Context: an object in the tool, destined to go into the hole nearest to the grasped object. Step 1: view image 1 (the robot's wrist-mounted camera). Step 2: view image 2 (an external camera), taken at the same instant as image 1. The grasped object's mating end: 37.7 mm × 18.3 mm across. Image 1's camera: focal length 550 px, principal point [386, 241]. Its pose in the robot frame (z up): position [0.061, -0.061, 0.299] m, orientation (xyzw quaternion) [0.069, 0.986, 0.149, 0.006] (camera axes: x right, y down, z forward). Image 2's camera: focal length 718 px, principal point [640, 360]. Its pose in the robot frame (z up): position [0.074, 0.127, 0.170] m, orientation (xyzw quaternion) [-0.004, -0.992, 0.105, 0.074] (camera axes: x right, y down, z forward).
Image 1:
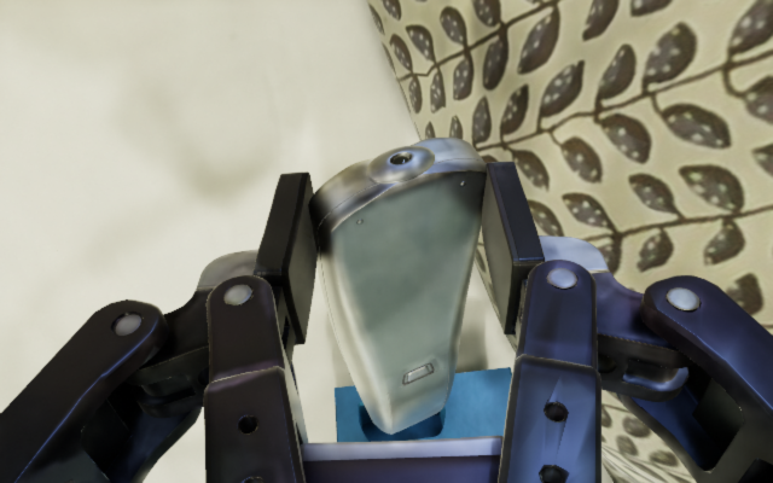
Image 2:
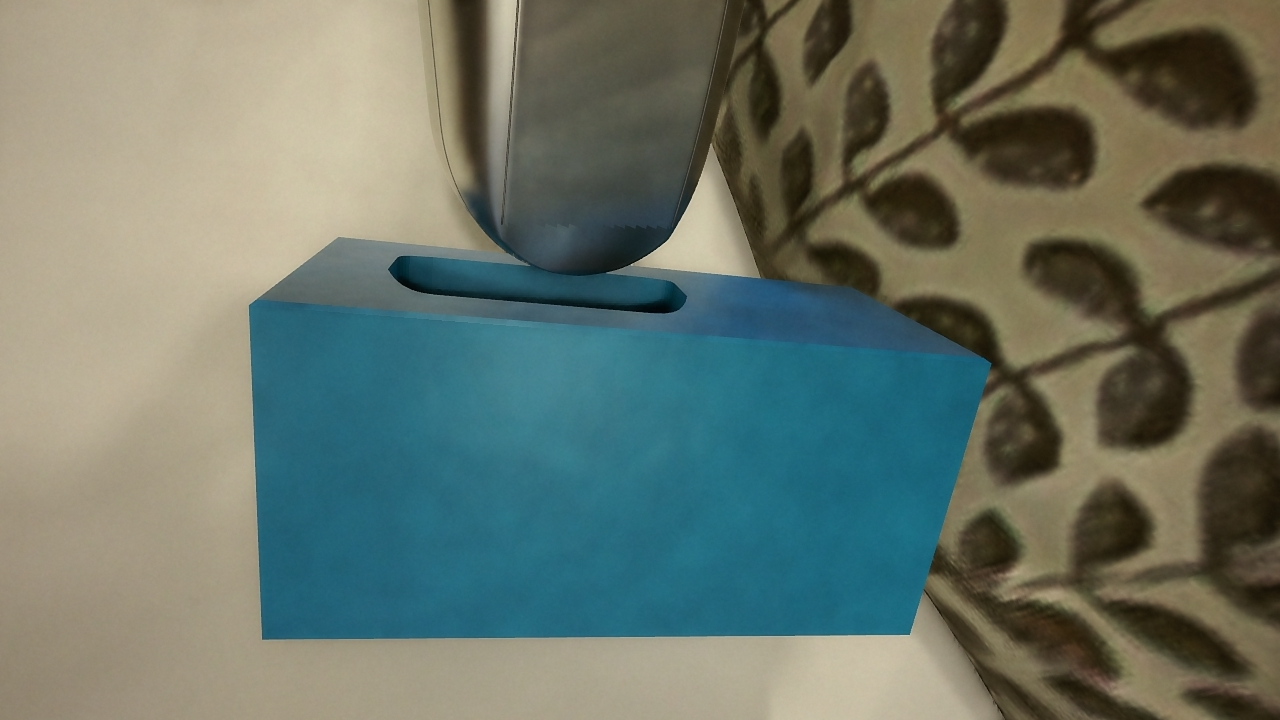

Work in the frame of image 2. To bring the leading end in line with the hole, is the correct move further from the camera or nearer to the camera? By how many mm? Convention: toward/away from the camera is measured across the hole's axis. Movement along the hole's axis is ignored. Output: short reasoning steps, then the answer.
Image 2: leading end at [568, 265], hole at [543, 283]
Image 1: leading end at [409, 415], hole at [402, 417]
Let g be the gap along the axis, d the offset away from image 2's camera, and s the offset to the right in image 2
s ≈ 3.1 mm
In image 2 it looks 2.8 mm out along the axis: 0.97 g + 0.22 d = 2.8
In image 1 it looks 0.7 mm out along the axis: 0.41 g + 0.91 d + 0.01 s = 0.7
Solving: g = 3.0 mm, d = -0.6 mm
Answer: 0.6 mm further

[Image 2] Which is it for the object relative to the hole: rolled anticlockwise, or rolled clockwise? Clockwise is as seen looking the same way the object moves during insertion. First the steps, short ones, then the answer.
Across its leading end, its midline runs from [517, 266] to [615, 265]
Matched to the hole, that would run from [514, 261] to [620, 270]
So it's rolled about 17° anticlockwise
Answer: anticlockwise

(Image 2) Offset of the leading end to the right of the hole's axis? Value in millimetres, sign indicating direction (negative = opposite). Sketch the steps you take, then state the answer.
Leading end at [568, 265], hole at [543, 283]
Gap along the axis ≈ 3.0 mm
Pushed straight in, it lands at [565, 287]
Its miss has a component of 22.4 px to the right
Scale that way ≈ 7.21 px/mm
Offset = 22.4 / 7.21 = 3.1 mm
Answer: 3.1

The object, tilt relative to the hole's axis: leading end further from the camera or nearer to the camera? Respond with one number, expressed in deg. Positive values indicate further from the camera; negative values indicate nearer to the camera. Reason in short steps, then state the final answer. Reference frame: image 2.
If it were straight, the object would be seen about 79° from end-on
It's seen about 73° from end-on
Its back end leans 79 - 73 = 6° nearer to the camera, so its leading end points further from the camera
Answer: 6

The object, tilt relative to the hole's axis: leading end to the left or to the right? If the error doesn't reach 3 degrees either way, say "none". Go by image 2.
none
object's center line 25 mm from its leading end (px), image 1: [408, 396]
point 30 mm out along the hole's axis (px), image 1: [401, 387]
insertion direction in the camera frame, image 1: [0.04, 0.67, 0.74]
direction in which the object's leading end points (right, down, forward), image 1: [0.04, 0.59, 0.81]
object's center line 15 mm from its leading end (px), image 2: [578, 155]
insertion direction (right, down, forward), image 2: [-0.13, 0.94, 0.31]
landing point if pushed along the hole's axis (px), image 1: [409, 418]

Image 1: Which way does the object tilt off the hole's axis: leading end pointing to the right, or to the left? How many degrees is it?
0 degrees

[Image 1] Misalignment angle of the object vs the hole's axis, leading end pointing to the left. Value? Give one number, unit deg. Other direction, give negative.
0

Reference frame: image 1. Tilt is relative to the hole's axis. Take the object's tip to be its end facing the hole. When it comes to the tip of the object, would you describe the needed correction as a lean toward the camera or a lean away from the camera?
Toward
